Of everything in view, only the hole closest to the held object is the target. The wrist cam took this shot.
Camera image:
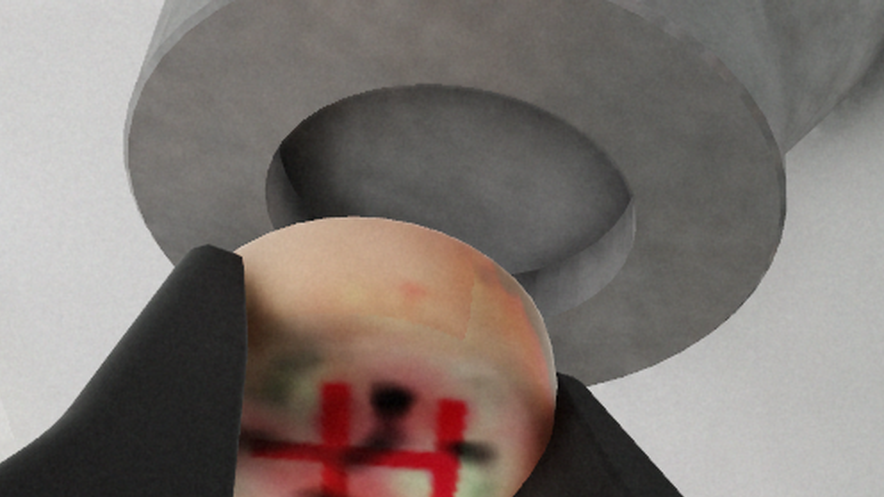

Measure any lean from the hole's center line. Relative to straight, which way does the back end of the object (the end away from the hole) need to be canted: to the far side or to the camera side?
Far side

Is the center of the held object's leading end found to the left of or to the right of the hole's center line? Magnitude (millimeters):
left, 5 mm

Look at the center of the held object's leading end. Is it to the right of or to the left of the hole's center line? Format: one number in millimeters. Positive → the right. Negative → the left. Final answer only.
-5

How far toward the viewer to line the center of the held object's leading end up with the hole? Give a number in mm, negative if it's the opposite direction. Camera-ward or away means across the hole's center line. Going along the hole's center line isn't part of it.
-5

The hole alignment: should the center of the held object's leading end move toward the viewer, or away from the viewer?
away

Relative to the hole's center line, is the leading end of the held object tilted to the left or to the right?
left

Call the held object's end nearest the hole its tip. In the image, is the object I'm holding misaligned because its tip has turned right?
No

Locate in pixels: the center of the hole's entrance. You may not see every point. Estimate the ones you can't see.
(448, 220)

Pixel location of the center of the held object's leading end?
(369, 343)

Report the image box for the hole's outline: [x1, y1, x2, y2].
[264, 84, 635, 328]

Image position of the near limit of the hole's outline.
(473, 87)

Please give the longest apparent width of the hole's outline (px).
372 px

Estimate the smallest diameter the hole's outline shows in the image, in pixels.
241 px

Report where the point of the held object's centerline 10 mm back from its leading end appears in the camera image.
(357, 449)

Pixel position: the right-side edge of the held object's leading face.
(547, 365)

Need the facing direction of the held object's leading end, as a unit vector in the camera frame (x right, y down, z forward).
[0.04, -0.70, 0.71]

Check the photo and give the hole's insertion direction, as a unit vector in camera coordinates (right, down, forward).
[0.11, -0.81, 0.58]

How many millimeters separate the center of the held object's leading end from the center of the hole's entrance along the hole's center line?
17 mm

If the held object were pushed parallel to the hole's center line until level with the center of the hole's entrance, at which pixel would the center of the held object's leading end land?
(400, 169)
